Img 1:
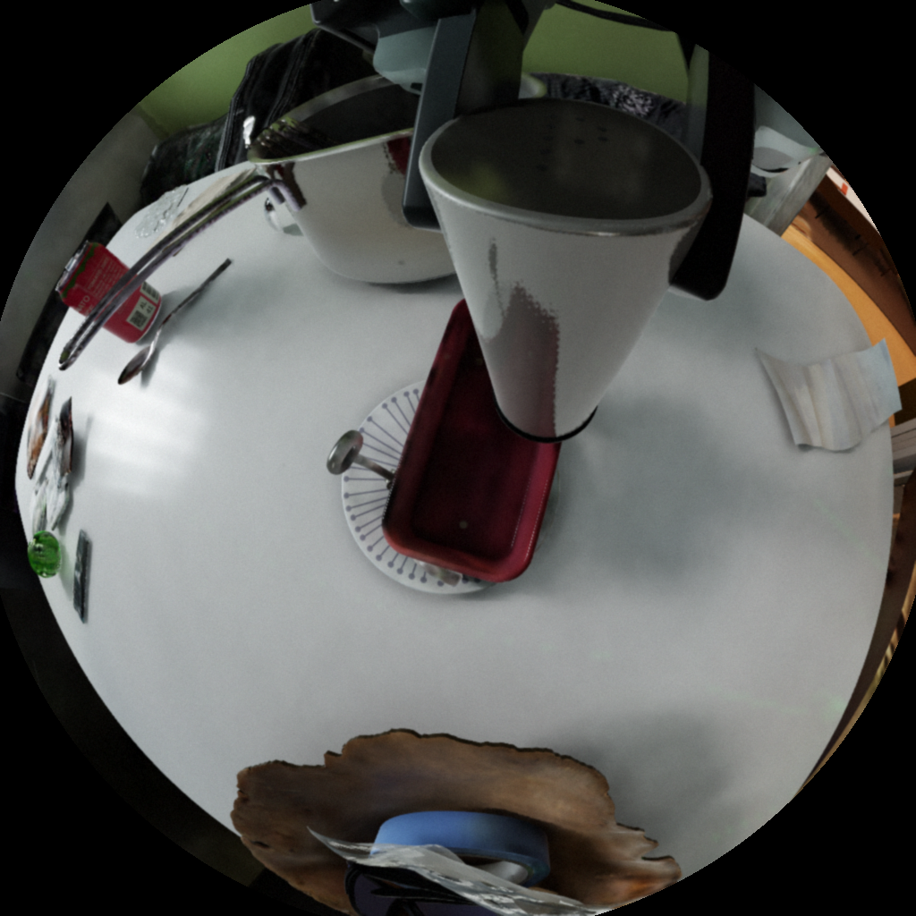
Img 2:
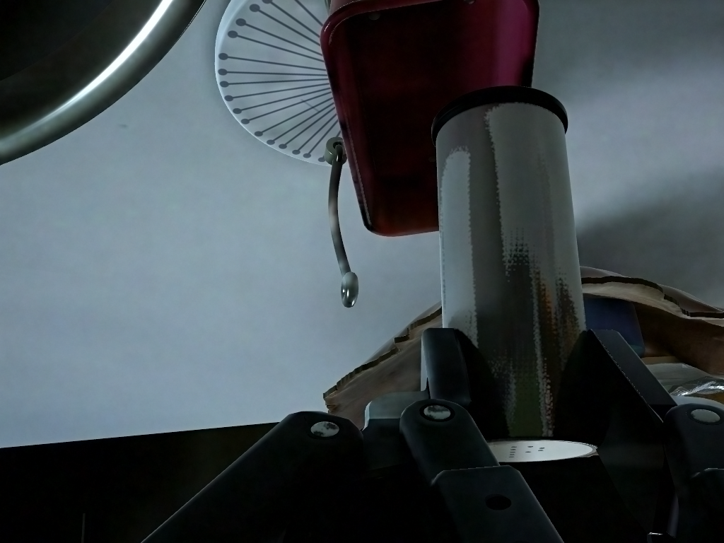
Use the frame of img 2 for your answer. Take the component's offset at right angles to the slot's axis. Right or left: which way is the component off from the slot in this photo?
It's off to the right.
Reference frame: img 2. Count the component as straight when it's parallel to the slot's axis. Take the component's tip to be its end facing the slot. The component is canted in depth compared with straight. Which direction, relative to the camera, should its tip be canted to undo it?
Away from the camera
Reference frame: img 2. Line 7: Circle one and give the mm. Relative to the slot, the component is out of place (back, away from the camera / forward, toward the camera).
Forward, toward the camera, 10 mm
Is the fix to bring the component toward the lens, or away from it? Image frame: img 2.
Away from the lens, 10 mm.
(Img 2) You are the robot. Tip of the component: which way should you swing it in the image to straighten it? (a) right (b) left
b
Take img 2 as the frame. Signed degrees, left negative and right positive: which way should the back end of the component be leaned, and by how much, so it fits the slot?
+5.6°
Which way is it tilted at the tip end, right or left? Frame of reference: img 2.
right
